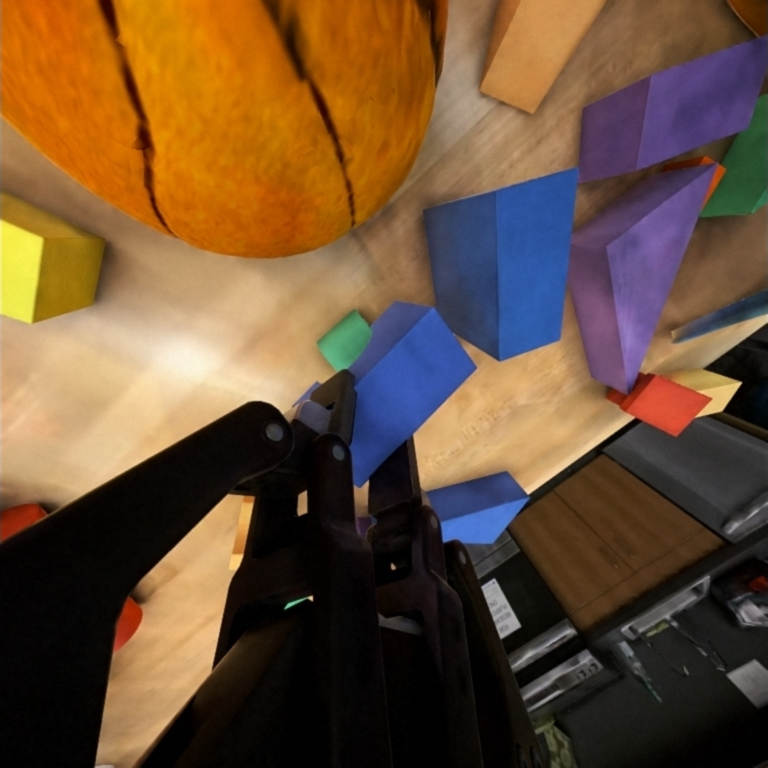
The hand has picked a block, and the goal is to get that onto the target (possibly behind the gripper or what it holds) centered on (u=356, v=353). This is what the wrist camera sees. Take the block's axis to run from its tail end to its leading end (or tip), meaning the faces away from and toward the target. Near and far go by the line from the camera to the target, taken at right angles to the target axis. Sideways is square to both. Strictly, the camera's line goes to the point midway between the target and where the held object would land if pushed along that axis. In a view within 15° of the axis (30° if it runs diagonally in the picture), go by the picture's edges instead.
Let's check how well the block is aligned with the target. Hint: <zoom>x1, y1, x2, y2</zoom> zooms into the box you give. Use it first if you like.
<zoom>220, 240, 430, 450</zoom>
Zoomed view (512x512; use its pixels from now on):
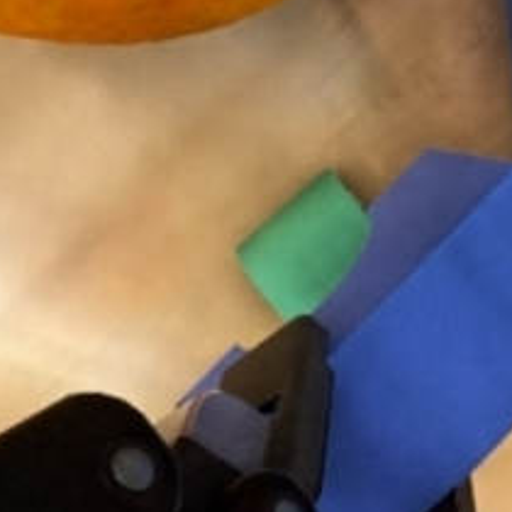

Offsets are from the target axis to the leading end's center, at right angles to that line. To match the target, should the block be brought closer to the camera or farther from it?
Farther

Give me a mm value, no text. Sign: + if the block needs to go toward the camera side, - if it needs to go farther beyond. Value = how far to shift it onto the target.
-1.9

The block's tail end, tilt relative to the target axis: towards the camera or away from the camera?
towards

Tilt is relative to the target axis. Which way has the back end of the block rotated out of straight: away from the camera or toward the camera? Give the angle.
Toward the camera, 3.9°

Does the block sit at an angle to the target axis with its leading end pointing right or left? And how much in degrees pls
7.8° left

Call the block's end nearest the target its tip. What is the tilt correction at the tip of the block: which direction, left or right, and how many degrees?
Right, 7.8°

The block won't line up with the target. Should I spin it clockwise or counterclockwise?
Spin it 1.7° clockwise.

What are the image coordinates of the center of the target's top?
x=333, y=277

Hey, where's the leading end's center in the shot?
x=358, y=331

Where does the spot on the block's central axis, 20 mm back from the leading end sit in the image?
x=388, y=364

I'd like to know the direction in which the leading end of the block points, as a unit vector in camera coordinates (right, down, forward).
[-0.35, -0.34, 0.87]

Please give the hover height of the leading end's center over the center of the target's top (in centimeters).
3.76

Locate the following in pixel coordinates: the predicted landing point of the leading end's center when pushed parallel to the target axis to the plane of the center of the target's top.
x=330, y=271
